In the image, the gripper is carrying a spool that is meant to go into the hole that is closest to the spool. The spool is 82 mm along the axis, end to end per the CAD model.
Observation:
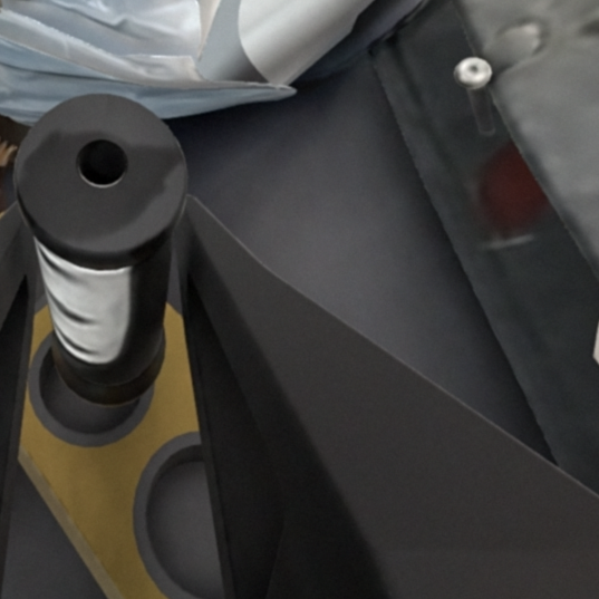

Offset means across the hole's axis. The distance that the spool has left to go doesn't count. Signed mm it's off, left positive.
-5 mm

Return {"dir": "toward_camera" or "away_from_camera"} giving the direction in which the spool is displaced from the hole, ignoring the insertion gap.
{"dir": "toward_camera"}

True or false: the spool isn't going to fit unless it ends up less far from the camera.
False

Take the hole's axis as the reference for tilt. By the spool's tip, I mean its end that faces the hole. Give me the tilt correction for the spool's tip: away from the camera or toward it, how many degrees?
Toward the camera, 8°

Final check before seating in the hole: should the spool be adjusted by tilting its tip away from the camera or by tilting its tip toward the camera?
It should be adjusted by tilting its tip 8° toward the camera.
